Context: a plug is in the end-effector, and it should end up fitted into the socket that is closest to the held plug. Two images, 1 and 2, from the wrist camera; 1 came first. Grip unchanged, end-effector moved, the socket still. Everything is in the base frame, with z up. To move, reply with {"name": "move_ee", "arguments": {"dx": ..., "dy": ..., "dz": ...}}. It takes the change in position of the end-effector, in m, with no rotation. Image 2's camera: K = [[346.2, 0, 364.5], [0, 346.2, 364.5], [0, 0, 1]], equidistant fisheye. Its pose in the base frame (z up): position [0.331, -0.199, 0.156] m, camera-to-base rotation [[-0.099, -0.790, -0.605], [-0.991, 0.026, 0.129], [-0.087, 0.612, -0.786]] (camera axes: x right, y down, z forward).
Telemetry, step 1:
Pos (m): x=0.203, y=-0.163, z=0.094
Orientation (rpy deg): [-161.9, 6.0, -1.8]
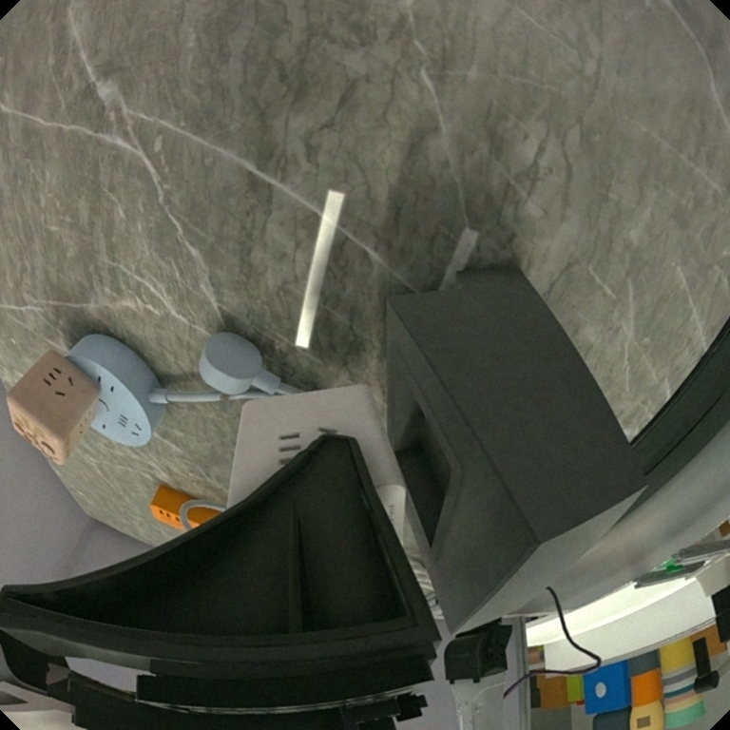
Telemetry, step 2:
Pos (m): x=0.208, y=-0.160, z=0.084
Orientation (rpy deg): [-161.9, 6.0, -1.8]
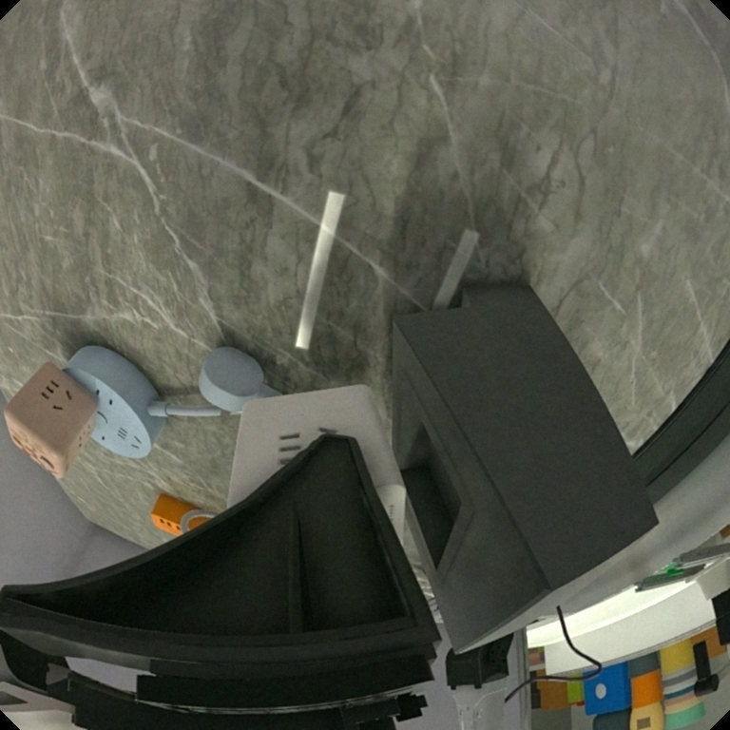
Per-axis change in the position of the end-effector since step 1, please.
x=0.005, y=0.003, z=-0.010
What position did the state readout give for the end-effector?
x=0.208, y=-0.160, z=0.084
